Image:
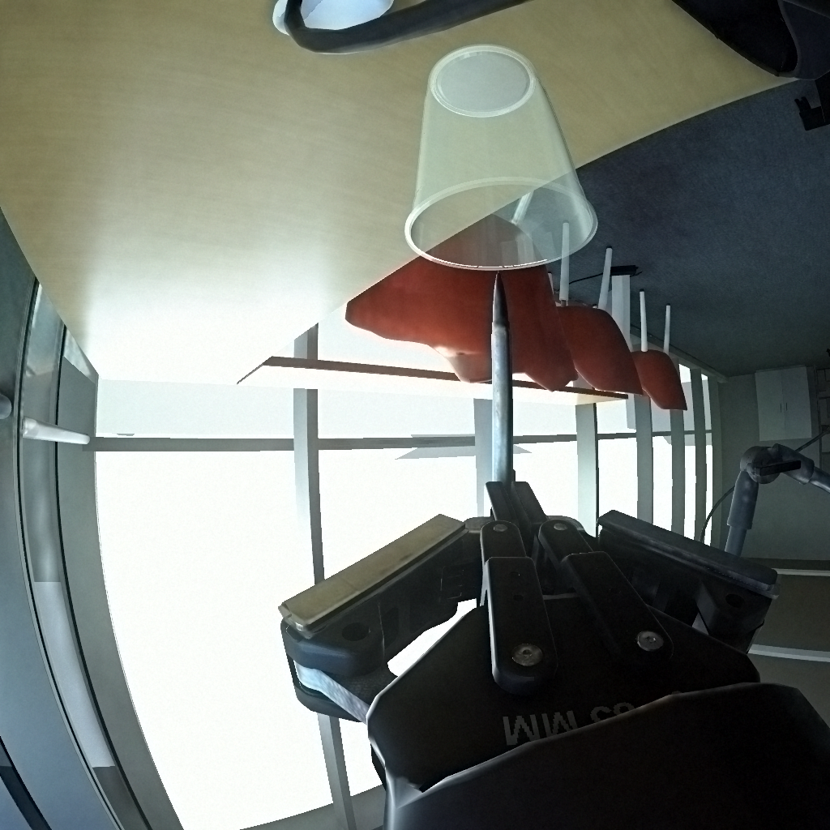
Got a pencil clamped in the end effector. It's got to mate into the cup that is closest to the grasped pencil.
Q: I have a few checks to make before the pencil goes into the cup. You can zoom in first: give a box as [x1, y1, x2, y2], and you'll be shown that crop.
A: [300, 100, 650, 450]
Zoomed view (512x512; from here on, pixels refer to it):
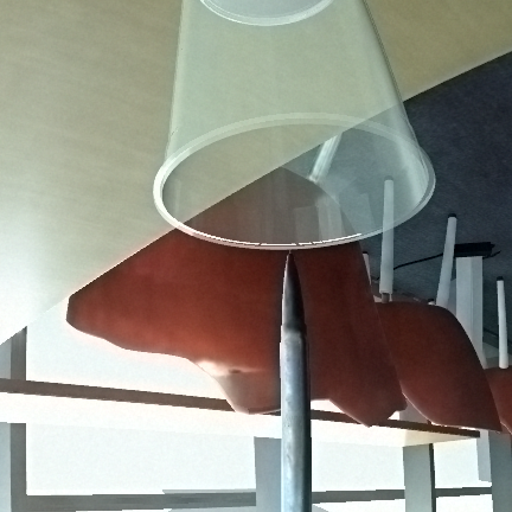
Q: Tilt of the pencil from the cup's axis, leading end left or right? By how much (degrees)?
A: Right, 2 deg
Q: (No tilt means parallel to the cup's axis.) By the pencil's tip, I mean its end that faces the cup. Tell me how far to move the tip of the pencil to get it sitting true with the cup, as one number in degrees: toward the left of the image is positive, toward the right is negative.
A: 2°
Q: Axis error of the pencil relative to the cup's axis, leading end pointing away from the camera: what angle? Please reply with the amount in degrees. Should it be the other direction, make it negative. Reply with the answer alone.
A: 2
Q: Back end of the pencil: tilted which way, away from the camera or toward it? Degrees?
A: Toward the camera, 2°
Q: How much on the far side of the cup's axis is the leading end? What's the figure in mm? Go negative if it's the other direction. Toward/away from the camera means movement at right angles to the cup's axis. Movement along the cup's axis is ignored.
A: -6.2
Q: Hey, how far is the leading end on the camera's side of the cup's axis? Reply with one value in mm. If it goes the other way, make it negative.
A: 6.2
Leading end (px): (290,250)
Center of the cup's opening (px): (295,196)
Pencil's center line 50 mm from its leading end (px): (295,404)
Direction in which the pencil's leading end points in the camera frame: [0.02, -0.99, 0.10]
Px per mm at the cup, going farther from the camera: 1.4
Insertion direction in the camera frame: [-0.03, -1.00, 0.07]
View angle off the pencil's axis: 64 deg
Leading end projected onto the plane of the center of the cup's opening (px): (283,188)
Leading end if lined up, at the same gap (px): (302,257)
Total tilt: 3 deg
